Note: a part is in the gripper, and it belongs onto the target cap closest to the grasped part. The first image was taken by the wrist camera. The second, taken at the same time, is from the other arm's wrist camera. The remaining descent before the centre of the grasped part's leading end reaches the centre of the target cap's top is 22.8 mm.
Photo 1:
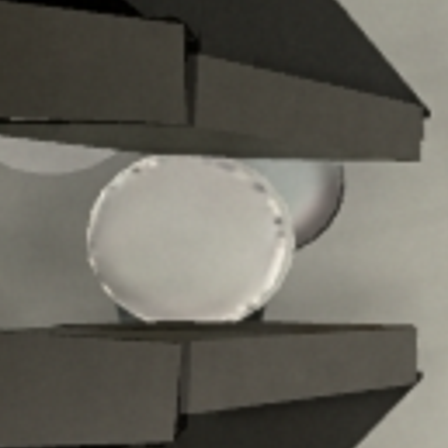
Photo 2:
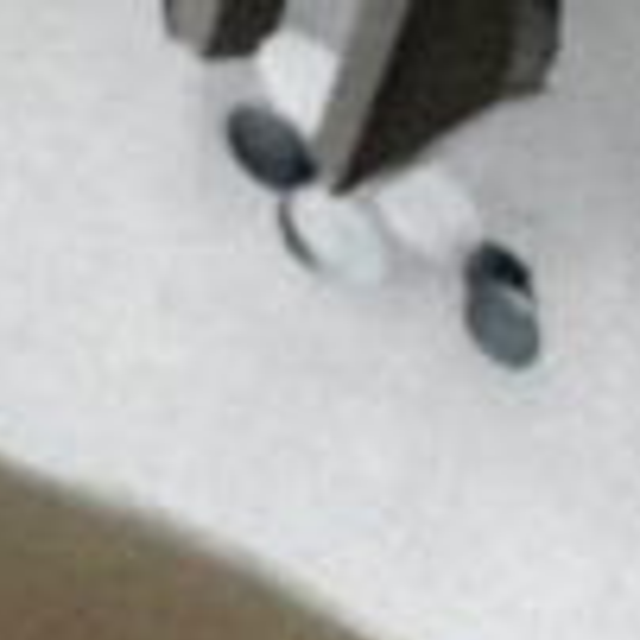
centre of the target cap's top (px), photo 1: (257, 180)
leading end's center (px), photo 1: (195, 239)
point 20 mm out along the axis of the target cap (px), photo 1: (237, 182)
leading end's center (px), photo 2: (315, 94)
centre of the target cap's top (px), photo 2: (332, 232)
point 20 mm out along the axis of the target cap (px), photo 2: (338, 147)
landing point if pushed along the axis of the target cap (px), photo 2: (310, 194)
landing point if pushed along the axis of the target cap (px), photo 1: (223, 230)
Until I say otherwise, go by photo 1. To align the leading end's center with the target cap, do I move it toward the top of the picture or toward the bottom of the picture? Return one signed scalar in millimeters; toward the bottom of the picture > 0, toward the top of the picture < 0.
-6.1
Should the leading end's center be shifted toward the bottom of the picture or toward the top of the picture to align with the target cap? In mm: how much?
6.1 mm up
